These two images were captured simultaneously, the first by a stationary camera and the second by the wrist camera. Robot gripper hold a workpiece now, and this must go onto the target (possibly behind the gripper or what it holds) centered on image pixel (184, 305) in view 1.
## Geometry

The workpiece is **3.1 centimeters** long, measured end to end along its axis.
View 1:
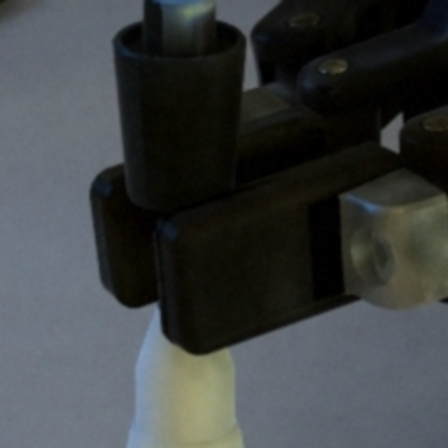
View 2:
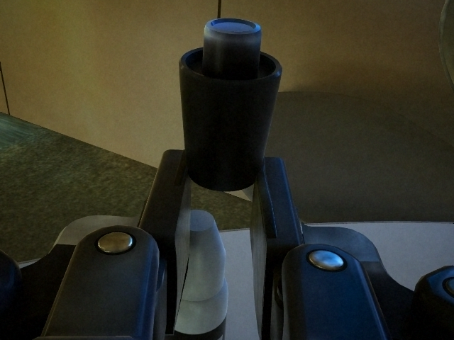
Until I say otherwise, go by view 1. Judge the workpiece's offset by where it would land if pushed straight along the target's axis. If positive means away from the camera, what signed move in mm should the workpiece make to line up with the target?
-5.7 mm

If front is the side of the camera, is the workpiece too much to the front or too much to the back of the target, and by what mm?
Too much to the back, 5.7 mm.

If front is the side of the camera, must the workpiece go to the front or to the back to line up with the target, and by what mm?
To the front, 5.7 mm.
